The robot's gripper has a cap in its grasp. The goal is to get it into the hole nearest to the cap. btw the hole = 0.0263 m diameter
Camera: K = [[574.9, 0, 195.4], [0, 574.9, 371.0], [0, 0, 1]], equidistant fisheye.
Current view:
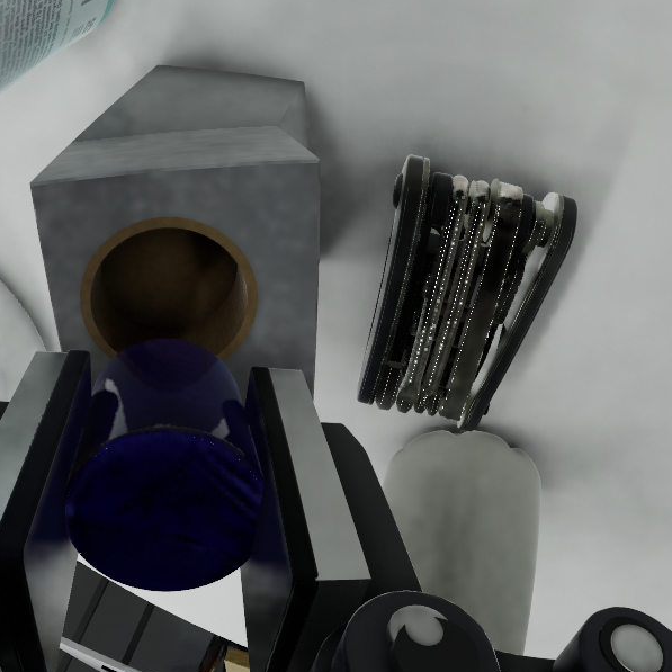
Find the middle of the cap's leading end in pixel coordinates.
(165, 407)
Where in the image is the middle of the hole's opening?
(168, 302)
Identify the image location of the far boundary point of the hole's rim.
(168, 370)
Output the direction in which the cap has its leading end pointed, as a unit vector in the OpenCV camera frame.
[-0.05, -0.41, 0.91]
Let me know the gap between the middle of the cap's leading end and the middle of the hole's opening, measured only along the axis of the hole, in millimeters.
17.2 mm
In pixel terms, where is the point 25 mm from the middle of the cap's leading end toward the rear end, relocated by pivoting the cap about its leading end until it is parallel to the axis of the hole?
(165, 532)
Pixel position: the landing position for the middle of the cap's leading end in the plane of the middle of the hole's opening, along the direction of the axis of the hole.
(166, 349)
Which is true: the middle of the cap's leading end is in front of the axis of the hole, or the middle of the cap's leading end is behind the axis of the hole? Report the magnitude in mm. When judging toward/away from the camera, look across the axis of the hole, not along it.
behind, 9.0 mm
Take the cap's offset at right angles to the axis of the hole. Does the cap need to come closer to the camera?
Yes.
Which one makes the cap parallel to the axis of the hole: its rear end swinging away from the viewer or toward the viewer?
away
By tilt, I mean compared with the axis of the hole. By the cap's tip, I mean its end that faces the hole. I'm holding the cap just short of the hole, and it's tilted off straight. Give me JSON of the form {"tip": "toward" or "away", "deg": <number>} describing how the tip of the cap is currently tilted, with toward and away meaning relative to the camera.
{"tip": "away", "deg": 8}
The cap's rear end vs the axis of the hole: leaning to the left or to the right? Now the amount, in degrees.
0 degrees
